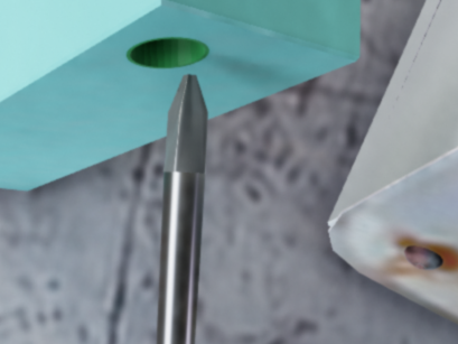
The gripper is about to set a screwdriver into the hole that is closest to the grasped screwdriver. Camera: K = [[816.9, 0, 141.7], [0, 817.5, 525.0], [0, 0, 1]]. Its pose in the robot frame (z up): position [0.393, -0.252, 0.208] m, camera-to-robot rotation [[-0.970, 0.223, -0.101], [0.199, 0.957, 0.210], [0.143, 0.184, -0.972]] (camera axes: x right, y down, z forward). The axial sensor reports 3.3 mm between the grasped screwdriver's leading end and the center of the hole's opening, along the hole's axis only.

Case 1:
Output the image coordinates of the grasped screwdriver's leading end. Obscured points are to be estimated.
x=189, y=74
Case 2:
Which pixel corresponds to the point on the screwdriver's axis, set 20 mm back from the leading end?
x=181, y=234
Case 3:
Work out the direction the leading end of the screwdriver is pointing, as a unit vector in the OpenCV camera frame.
[0.04, -0.93, -0.38]
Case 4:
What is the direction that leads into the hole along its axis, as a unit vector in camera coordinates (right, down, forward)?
[-0.04, -0.98, -0.19]
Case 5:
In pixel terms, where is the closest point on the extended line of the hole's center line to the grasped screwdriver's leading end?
x=168, y=80
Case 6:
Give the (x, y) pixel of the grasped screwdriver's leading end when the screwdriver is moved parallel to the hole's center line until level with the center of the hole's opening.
x=189, y=48
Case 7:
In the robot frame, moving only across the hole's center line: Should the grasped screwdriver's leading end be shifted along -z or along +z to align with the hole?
-z
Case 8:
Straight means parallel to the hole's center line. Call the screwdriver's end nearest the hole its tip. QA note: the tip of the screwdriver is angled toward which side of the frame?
Right
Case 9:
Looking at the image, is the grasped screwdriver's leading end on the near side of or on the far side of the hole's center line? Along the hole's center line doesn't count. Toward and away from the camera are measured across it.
near side
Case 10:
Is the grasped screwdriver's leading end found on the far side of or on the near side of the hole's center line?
near side
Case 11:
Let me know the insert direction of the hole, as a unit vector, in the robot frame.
[-0.16, -0.99, 0.00]
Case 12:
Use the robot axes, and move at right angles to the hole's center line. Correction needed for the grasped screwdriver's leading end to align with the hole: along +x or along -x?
+x
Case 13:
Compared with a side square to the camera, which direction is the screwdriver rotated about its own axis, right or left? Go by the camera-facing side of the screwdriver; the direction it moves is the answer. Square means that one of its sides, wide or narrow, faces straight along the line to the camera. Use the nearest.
right
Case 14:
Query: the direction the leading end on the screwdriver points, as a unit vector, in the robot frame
[-0.21, -0.96, 0.20]
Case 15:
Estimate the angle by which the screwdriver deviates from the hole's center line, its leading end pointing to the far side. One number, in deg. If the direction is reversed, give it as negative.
-11
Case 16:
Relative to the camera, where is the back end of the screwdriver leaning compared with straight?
Away from the camera
